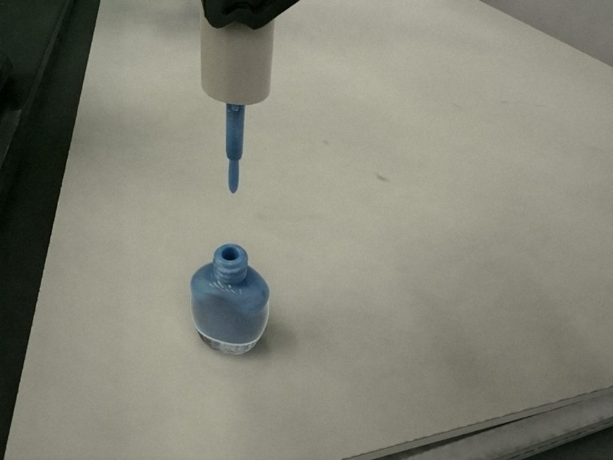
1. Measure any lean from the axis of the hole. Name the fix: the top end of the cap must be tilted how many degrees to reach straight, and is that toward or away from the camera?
4 degrees away from the camera
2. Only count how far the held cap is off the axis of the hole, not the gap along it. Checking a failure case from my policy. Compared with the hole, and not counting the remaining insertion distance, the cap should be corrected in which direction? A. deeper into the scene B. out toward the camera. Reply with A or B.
A
